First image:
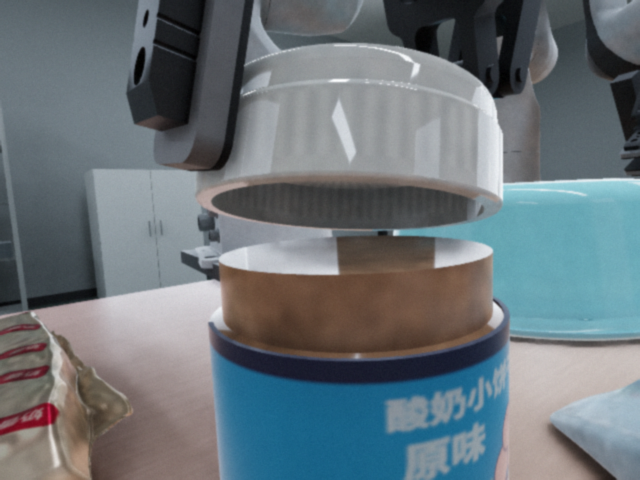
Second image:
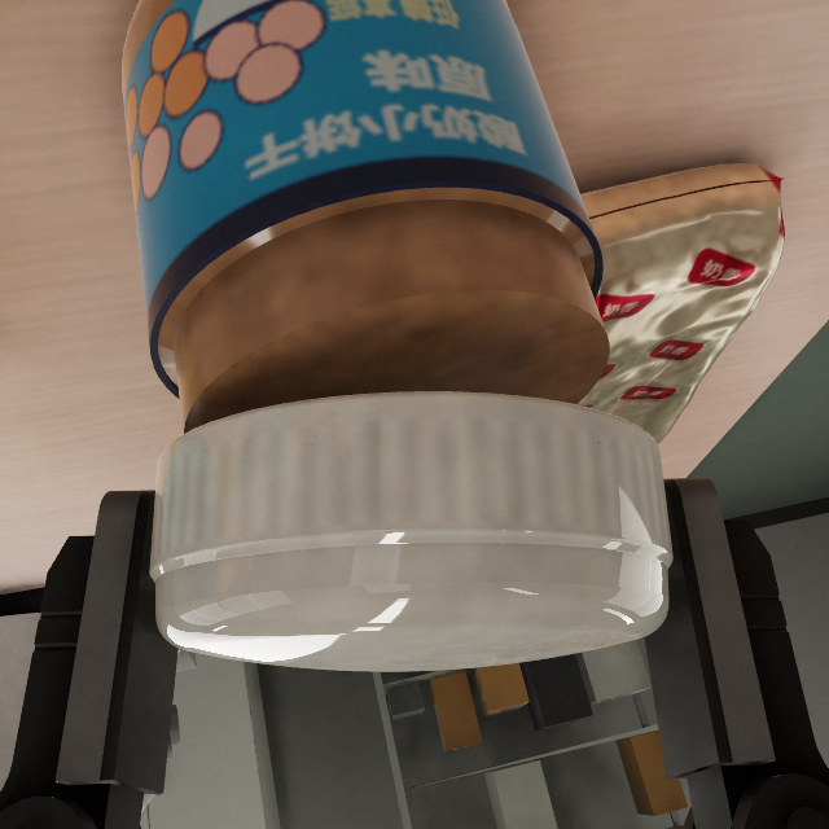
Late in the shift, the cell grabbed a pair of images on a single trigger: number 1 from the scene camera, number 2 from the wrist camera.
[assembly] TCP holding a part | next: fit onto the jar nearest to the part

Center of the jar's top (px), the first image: (351, 248)
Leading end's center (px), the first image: (344, 213)
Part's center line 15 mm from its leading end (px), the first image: (346, 153)
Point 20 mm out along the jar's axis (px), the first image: (348, 164)
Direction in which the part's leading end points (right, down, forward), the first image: [-0.04, 0.99, -0.09]
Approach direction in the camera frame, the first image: [0.04, 0.99, 0.11]
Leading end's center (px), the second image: (409, 472)
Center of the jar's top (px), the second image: (402, 411)
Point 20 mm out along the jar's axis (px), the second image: (433, 541)
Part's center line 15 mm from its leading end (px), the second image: (412, 576)
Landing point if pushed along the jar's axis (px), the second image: (397, 420)
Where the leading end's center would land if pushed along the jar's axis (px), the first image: (345, 247)
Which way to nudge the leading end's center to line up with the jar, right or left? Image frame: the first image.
Right
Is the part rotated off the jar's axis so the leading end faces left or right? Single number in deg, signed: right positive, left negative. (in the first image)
-4
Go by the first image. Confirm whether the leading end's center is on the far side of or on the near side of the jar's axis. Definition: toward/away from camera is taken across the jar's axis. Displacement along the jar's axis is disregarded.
Far side
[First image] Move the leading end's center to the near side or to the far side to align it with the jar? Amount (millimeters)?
Near side, 2.6 mm
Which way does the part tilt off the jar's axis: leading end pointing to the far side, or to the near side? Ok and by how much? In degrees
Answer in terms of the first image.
Near side, 12 degrees
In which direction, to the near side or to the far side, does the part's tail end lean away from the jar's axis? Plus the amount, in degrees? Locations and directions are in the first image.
Far side, 12 degrees
